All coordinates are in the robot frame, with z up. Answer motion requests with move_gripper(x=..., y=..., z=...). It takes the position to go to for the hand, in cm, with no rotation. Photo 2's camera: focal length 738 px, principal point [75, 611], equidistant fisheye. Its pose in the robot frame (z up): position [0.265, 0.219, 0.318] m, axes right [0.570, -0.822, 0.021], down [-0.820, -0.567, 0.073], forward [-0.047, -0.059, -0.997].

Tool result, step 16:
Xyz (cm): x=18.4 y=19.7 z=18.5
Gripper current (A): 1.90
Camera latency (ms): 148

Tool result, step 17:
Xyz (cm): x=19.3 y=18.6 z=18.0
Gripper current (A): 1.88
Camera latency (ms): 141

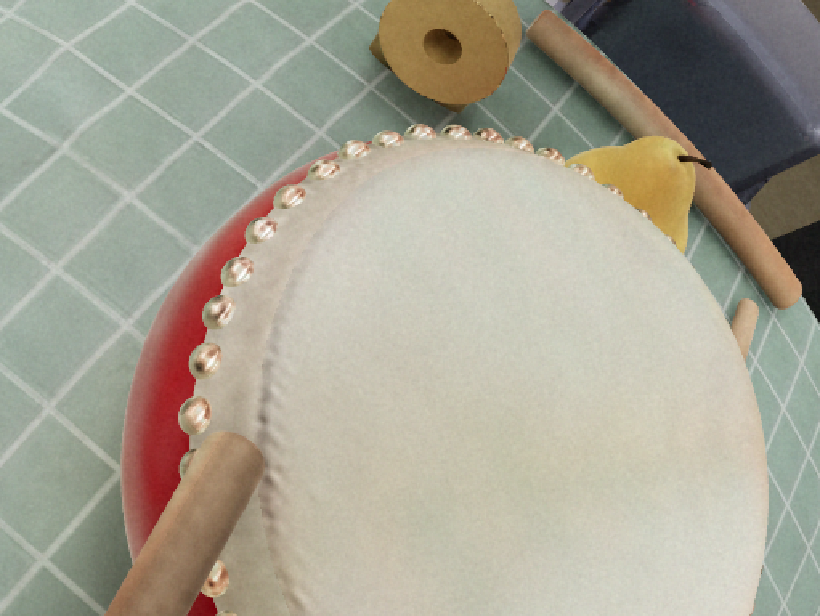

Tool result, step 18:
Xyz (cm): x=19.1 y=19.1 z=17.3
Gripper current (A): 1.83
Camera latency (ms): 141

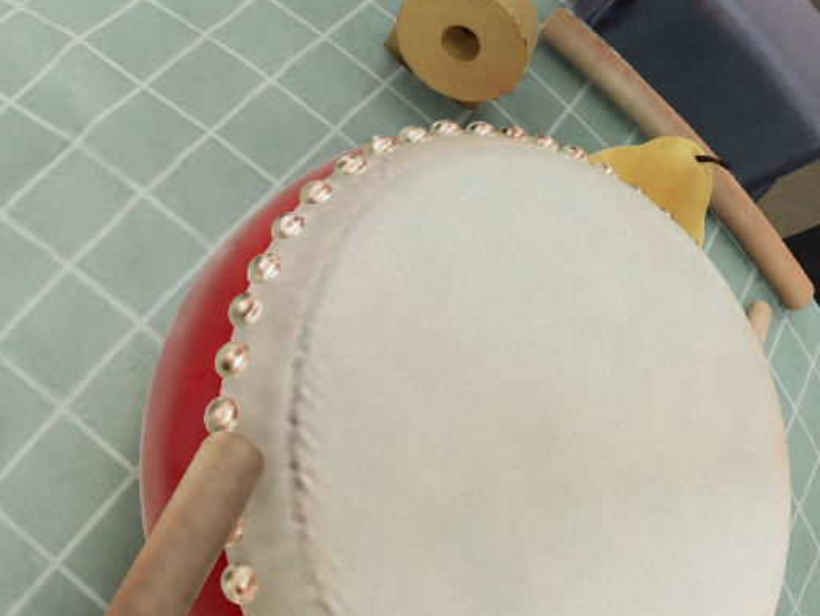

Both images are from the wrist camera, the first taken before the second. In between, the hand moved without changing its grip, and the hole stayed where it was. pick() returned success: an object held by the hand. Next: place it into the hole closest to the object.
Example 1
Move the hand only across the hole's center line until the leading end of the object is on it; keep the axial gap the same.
move_gripper(x=19.1, y=19.9, z=17.2)
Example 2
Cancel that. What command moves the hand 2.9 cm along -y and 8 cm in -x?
move_gripper(x=11.1, y=16.2, z=17.3)
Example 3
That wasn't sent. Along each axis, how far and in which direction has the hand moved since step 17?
x=-0.2 y=0.5 z=-0.7
